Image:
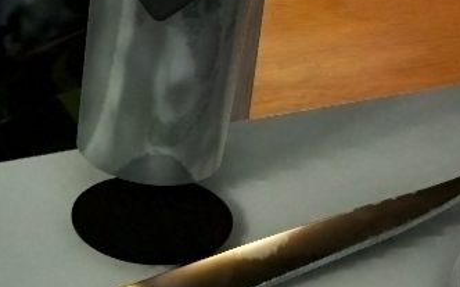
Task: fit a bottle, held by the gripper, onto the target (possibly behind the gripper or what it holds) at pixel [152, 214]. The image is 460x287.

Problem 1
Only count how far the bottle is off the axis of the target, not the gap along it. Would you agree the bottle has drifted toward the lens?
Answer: No

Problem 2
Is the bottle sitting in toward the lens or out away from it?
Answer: out

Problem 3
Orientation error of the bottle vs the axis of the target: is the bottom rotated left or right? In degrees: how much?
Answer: left, 4 deg

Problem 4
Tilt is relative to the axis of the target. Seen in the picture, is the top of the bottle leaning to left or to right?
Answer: right

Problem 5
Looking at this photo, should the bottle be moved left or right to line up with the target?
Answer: It should be moved right.

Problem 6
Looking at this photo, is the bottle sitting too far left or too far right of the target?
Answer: It's sitting too far left.

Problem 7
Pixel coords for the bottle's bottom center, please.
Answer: (149,148)

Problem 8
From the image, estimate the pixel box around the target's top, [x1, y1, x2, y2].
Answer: [71, 173, 231, 260]

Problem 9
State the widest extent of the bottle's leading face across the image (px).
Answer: 145 px

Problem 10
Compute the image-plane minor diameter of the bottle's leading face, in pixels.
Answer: 66 px

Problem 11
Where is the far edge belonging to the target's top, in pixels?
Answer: (154,174)

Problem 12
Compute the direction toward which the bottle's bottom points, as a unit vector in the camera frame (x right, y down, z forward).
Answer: [-0.12, 0.82, 0.55]

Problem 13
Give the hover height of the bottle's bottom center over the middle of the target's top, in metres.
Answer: 0.0032 m

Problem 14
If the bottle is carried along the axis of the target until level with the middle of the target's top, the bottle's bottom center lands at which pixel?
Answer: (148,161)
